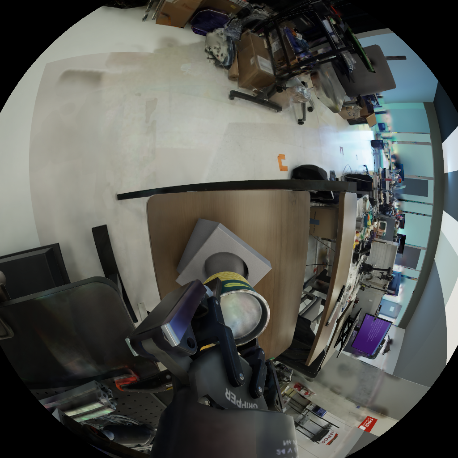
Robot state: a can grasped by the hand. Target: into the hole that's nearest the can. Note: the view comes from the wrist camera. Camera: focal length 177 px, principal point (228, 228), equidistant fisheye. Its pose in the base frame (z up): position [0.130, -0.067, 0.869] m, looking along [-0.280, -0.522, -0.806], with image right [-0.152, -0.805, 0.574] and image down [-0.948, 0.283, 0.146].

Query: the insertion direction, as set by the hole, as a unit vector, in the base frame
[-0.05, -0.65, -0.76]

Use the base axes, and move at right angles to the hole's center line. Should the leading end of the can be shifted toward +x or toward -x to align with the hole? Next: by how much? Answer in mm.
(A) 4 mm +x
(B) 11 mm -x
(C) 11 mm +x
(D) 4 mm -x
C

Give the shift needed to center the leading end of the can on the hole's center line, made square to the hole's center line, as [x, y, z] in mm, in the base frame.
[10.8, 2.1, -2.4]

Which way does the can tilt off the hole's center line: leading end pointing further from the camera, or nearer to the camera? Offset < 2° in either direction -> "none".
further

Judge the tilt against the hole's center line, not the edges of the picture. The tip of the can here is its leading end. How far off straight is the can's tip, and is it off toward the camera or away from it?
13°, away from the camera

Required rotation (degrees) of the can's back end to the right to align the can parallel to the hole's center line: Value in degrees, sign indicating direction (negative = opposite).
-15

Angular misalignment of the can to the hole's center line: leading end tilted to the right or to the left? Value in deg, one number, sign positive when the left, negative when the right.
15

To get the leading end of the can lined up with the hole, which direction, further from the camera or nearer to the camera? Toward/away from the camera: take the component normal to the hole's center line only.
nearer

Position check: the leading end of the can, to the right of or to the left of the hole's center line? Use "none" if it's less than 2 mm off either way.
right

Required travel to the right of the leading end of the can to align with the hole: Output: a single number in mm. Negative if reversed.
-7

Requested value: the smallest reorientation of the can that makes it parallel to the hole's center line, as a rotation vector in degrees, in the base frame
[-18, -5, 5]

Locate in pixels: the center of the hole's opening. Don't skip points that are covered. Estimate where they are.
(224, 273)

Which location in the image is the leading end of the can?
(225, 296)

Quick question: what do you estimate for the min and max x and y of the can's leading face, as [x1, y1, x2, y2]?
[198, 271, 250, 317]

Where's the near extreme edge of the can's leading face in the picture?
(229, 271)

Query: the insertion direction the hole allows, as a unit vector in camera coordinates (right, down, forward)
[0.09, -0.25, 0.96]

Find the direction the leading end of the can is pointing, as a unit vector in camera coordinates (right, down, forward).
[-0.20, -0.08, 0.98]

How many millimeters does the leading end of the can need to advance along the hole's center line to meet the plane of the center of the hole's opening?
Hard to tell at this size: about 25 to 50 mm. A closer look would help.
